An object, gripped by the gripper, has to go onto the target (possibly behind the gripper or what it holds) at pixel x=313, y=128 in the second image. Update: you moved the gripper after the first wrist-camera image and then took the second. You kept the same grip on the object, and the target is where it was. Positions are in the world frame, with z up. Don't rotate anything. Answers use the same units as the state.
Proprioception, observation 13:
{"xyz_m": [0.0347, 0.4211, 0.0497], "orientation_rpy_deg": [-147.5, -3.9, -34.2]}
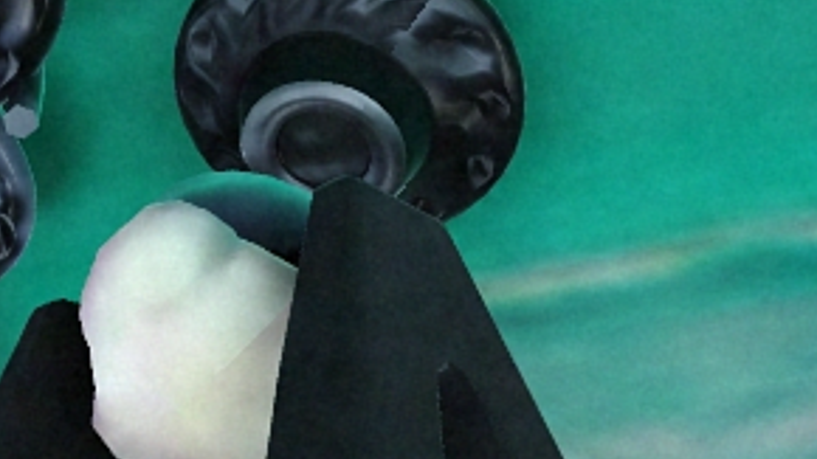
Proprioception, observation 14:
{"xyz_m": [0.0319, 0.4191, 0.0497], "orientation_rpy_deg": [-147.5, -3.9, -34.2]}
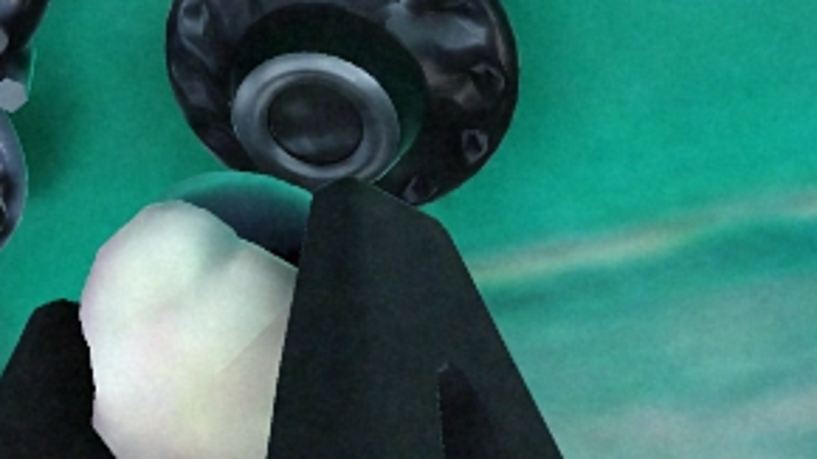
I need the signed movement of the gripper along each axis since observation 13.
[-0.0028, -0.0020, 0.0000]
